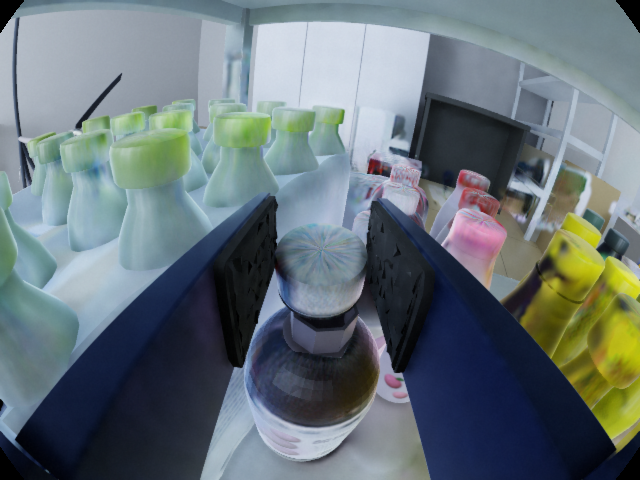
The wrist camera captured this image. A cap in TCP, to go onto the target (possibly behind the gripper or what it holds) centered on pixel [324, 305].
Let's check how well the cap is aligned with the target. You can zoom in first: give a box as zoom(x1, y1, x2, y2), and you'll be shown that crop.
zoom(260, 200, 410, 350)
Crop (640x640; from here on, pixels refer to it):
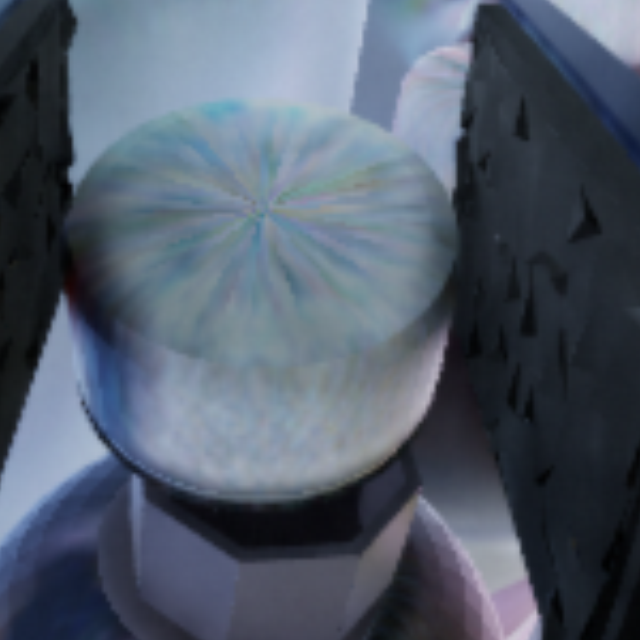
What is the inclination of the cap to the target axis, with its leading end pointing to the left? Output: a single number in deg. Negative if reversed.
-4
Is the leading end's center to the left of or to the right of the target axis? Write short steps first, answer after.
Leading end at (256, 359), target at (277, 450)
Gap along the axis ≈ 6.4 mm
Pushed straight on, it lands at (248, 410)
Its miss has a component of 34.4 px to the left
Scale that way ≈ 10.99 px/mm
Offset = 34.4 / 10.99 = 3.1 mm
Answer: left
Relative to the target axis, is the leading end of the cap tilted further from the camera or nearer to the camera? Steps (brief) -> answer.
If it were straight, the cap would be seen about 48° from end-on
It's seen about 39° from end-on
Its top leans 48 - 39 = 9° nearer to the camera, so its leading end points further from the camera
Answer: further
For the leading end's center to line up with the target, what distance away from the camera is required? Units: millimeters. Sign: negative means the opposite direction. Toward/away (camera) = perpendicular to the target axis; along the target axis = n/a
-4.5
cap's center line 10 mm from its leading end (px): (258, 282)
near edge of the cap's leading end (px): (231, 511)
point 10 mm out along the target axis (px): (291, 369)
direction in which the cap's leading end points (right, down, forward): [-0.02, 0.76, 0.65]
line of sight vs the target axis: 43°
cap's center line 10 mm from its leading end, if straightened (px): (269, 271)
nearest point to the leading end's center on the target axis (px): (286, 399)
